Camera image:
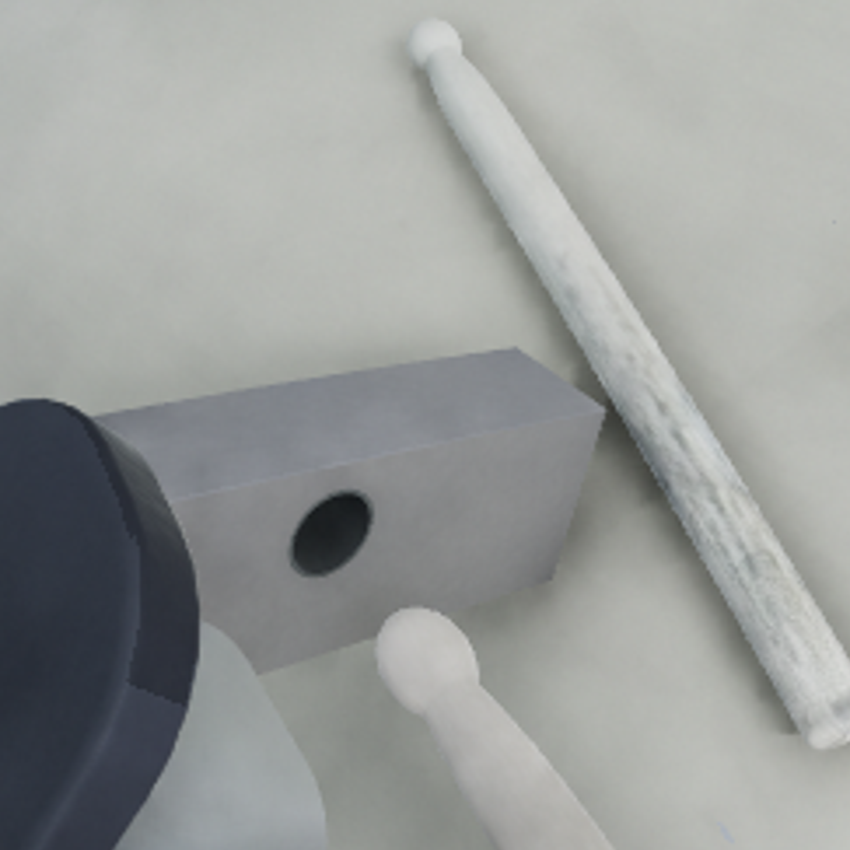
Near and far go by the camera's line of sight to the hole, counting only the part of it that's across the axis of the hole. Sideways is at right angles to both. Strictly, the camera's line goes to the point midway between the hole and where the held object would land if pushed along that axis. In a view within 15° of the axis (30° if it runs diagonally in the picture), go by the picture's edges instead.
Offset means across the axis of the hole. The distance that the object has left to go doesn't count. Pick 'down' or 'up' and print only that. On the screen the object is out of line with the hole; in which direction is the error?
down
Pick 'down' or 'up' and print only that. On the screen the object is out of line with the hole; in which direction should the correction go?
up
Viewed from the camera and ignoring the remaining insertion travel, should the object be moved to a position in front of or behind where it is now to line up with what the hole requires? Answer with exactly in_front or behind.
in_front
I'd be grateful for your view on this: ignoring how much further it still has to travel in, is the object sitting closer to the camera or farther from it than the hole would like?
farther
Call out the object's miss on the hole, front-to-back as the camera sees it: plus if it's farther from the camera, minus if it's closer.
+3.1 mm
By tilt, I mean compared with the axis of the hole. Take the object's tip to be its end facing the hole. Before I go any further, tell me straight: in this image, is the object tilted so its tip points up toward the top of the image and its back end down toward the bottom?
Yes
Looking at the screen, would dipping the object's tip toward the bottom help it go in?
Yes
